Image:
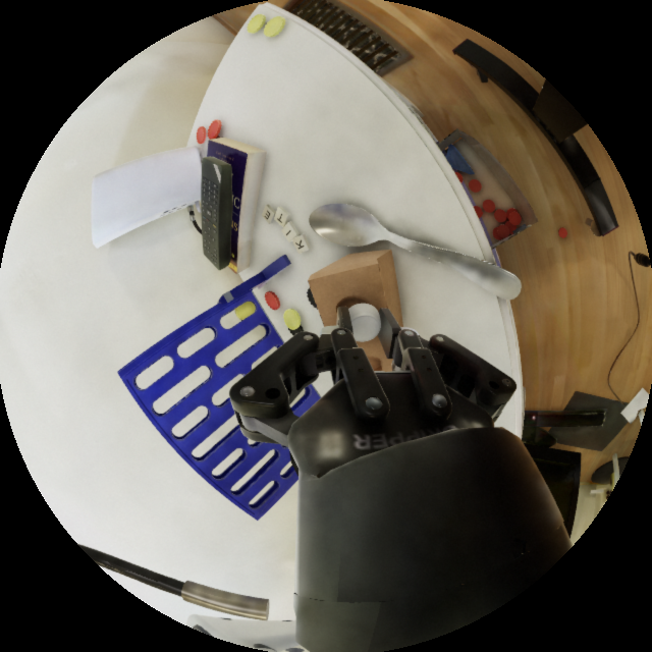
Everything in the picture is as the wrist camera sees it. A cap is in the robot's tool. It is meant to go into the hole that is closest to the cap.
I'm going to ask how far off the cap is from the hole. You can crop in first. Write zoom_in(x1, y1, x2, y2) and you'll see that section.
zoom_in(300, 260, 410, 370)
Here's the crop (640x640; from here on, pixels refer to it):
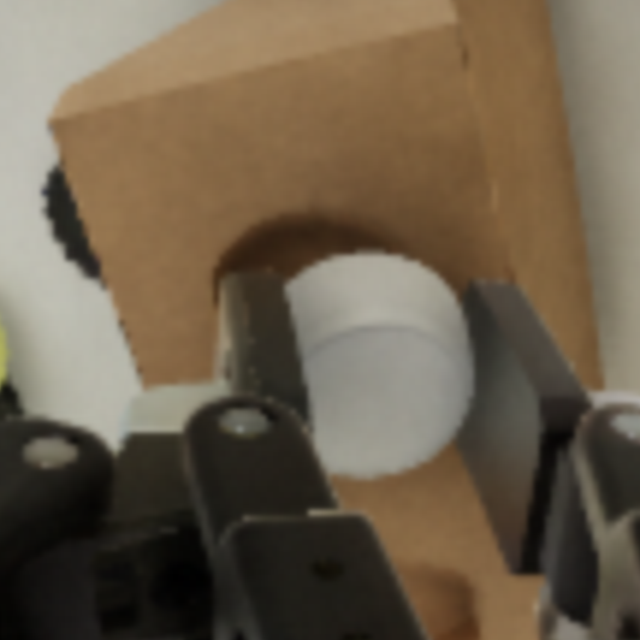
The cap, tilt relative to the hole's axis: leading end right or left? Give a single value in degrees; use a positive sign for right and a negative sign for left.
-6
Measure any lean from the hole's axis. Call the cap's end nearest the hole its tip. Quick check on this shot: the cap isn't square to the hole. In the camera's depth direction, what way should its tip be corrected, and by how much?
Away from the camera, 6°
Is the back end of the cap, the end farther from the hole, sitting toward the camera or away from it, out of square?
Away from it
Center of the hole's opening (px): [314, 308]
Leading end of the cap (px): [360, 343]
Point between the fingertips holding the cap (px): [364, 347]
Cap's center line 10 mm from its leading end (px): [371, 388]
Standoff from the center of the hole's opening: 11.6 mm
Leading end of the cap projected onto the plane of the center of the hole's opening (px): [358, 301]
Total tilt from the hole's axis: 8°
